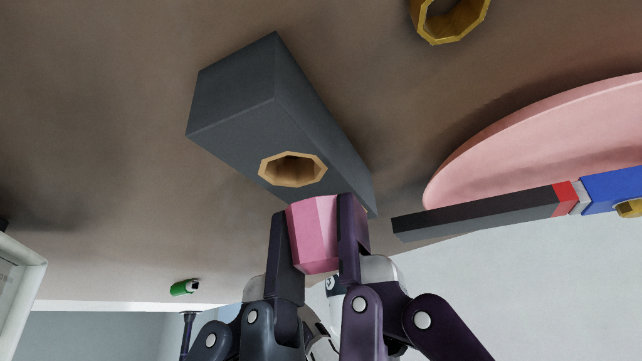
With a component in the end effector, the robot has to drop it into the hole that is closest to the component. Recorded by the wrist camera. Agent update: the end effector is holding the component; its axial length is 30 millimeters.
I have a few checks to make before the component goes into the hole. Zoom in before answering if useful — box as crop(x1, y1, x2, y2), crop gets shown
crop(200, 70, 430, 300)
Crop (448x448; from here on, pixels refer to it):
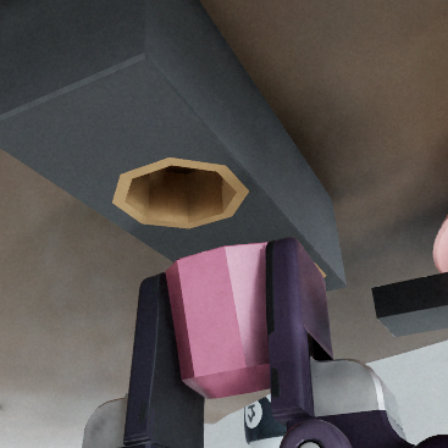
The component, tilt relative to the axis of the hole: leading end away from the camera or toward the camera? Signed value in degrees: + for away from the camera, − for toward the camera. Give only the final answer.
-12
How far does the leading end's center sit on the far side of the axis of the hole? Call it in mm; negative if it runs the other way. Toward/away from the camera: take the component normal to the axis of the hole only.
-14.5
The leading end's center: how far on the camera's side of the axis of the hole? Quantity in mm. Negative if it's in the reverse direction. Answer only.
14.5
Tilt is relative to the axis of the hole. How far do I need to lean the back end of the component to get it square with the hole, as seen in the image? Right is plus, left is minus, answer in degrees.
-7°
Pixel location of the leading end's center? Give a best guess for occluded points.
(227, 259)
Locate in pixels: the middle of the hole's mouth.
(180, 196)
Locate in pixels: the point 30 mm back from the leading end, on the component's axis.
(250, 391)
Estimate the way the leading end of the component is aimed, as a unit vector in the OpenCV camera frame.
[-0.18, -0.95, 0.28]
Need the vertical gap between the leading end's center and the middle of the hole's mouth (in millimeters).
26.5 mm
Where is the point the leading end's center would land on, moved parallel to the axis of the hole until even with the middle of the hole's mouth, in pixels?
(221, 166)
